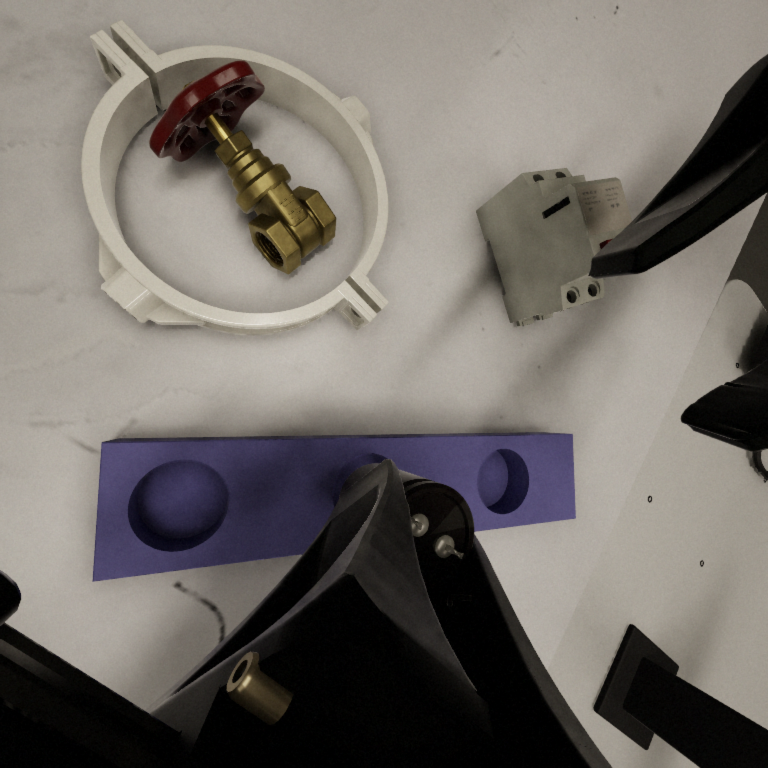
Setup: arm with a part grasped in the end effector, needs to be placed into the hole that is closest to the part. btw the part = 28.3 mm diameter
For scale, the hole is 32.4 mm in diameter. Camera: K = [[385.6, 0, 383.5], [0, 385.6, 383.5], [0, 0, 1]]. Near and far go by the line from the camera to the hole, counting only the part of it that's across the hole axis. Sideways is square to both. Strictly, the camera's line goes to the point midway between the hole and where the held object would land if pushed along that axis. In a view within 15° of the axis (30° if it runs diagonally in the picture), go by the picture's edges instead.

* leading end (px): [372, 499]
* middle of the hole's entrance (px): [368, 491]
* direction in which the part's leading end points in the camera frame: [-0.36, 0.08, 0.93]
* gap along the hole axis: 15 mm
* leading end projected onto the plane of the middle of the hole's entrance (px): [360, 492]

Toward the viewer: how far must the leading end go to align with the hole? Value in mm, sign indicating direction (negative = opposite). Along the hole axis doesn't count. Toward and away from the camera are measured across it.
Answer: -3

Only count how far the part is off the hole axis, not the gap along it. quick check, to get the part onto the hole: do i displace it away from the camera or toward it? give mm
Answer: away from the camera, 3 mm

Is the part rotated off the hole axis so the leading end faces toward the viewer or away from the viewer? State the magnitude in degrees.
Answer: away, 1°

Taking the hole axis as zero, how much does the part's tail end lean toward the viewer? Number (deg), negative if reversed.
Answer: 1

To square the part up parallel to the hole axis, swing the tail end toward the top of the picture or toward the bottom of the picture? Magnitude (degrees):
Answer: up, 1°
